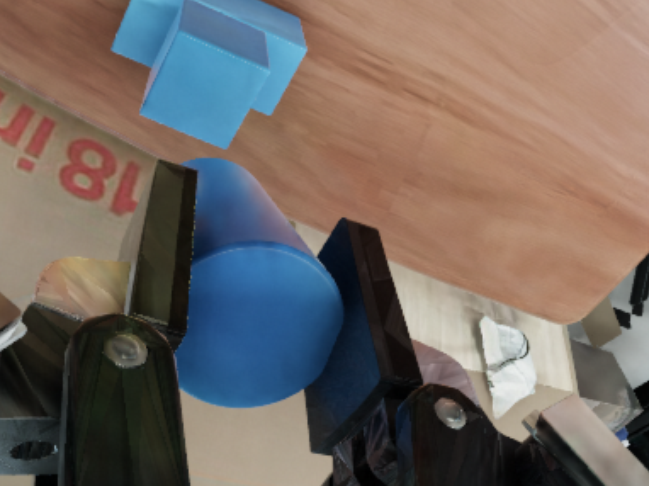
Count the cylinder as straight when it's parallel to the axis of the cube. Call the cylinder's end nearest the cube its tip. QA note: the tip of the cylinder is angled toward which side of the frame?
Left

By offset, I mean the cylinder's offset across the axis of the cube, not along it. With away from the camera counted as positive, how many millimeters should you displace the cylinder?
-11.8 mm

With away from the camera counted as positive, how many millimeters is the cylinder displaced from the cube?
11.8 mm

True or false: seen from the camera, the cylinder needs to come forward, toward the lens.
True

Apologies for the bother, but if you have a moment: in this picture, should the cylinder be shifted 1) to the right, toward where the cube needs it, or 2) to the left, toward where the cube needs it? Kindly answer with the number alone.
2

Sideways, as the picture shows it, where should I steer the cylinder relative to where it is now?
Further left

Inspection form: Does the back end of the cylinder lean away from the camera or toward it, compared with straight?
The back end leans 23° toward the camera.

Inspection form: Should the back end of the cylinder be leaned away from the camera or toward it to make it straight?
The back end should be leaned 23° away from the camera.

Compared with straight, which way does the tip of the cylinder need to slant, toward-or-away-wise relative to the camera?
Toward the camera
